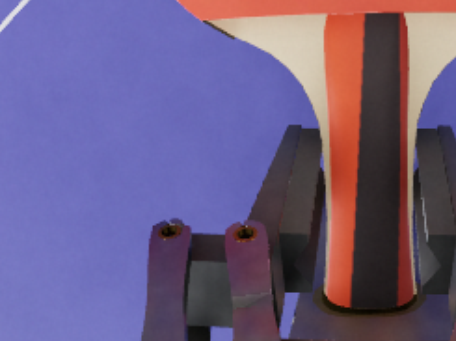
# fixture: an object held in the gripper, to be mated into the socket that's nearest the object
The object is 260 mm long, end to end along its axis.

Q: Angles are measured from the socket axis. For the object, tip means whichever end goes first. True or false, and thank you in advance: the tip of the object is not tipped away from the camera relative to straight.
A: False
